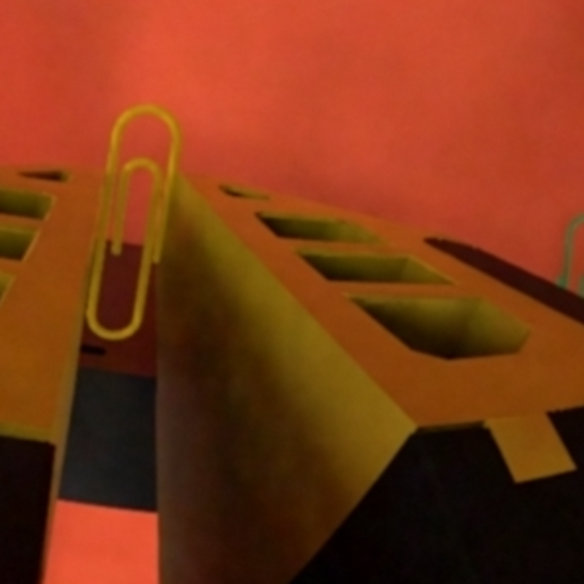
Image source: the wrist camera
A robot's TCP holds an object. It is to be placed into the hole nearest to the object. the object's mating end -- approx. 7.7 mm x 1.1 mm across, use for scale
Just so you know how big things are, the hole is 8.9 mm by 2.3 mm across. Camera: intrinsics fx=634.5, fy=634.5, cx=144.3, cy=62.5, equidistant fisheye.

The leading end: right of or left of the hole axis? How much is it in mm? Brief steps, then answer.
Leading end at [111, 338], hole at [76, 347]
Gap along the axis ≈ 2.6 mm
Pushed straight in, it lands at [108, 353]
Its miss has a component of 32.7 px right
Scale that way ≈ 6.91 px/mm
Offset = 32.7 / 6.91 = 4.7 mm
Final answer: 4.7 mm right
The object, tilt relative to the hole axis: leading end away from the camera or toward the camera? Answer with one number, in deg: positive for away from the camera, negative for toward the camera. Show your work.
If it were straight, the object would be seen about 58° from end-on
It's seen about 57° from end-on
Its rear end leans 58 - 57 = 1° toward the camera, so its leading end points away from the camera
Final answer: 1
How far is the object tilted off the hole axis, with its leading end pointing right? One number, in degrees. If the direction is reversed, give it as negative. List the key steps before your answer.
Leading end at [111, 338]
30 mm back along its center line: [139, 140]
If it were straight, that would be at [144, 140]
The difference has a component of 5.5 px left
At about 7.8 px/mm, that's 5.5 / 7.8 = 0.7 mm
Its rear end leans asin(0.7 / 30) = 1° that way, so its leading end points right
Final answer: 1
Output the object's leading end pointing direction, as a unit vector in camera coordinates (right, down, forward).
[-0.14, 0.98, 0.14]
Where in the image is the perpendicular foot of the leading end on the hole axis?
[78, 332]
